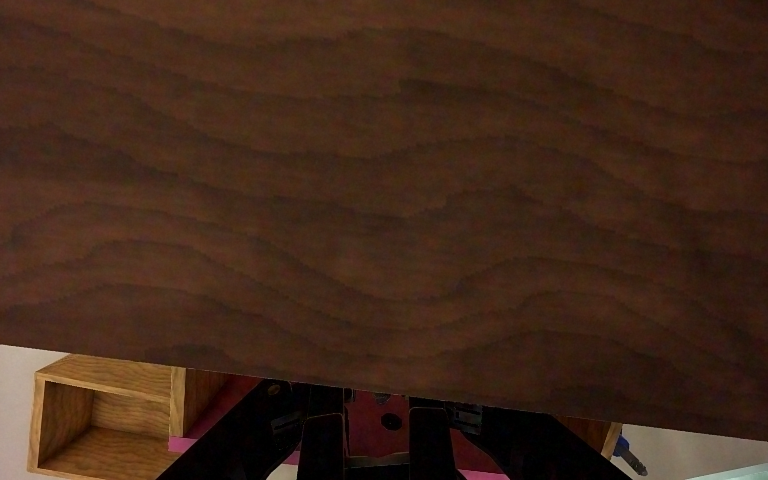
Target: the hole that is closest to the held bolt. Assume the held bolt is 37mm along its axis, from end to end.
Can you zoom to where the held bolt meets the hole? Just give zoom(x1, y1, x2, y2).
zoom(340, 350, 440, 450)
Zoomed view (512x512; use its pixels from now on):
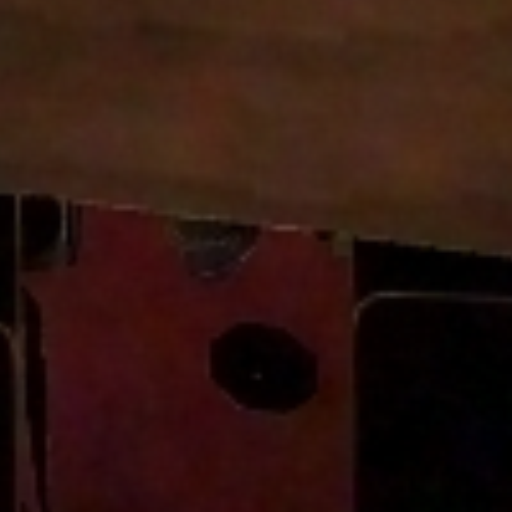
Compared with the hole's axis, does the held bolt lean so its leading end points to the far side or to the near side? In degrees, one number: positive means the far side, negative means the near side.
3
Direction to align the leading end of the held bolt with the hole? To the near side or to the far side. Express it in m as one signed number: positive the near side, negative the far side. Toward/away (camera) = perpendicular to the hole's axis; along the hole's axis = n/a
0.0003
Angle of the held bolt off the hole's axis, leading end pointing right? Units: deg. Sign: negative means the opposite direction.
13
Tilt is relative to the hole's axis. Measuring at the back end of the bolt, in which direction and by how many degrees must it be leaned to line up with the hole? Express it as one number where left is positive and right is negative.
-13°
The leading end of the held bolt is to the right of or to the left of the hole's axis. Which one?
Left
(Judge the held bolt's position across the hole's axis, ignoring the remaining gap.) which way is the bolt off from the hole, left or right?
left
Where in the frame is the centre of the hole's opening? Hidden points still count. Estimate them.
[264, 360]
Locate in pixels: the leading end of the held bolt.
[215, 266]
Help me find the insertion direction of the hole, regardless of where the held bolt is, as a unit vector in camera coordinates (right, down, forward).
[-0.16, 0.97, 0.17]
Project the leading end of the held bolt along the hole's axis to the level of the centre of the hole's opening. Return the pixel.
[201, 340]
